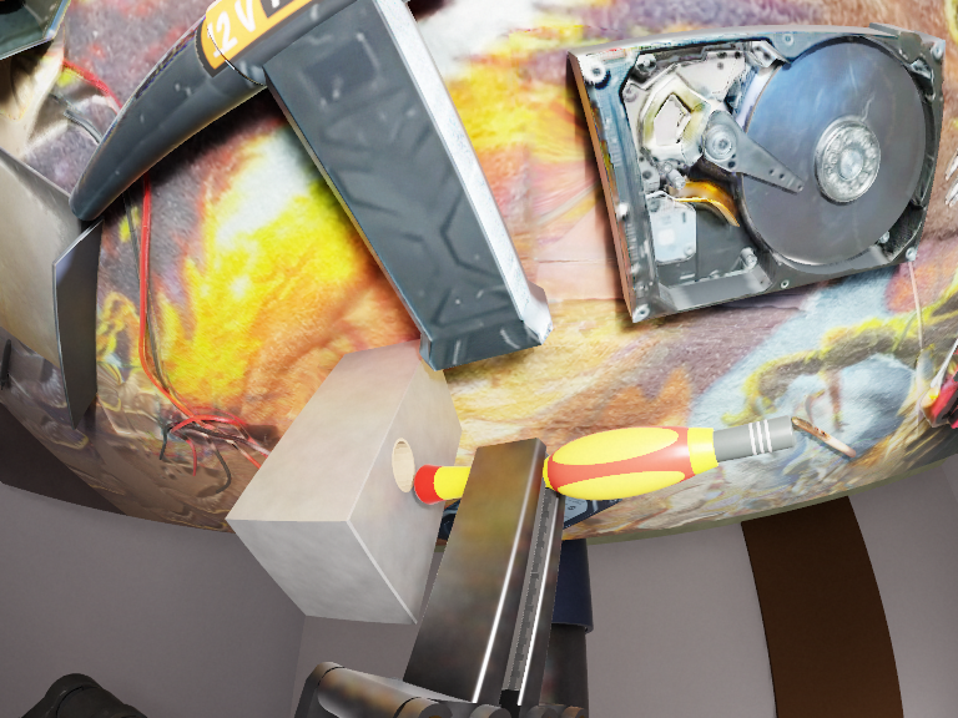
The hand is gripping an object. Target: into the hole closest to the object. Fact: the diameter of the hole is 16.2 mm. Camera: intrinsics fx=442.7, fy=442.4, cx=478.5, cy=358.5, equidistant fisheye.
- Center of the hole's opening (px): (404, 465)
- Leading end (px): (425, 484)
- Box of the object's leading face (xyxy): [411, 465, 439, 503]
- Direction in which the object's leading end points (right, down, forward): [-0.78, 0.23, 0.58]
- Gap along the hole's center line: 6.4 mm
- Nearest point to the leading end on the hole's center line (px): (421, 463)
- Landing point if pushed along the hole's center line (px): (408, 485)
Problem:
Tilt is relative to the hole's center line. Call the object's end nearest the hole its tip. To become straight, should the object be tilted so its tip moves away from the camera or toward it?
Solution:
It should be tilted so its tip moves toward the camera.
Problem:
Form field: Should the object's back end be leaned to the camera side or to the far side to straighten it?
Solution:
The back end should be leaned 24° to the far side.
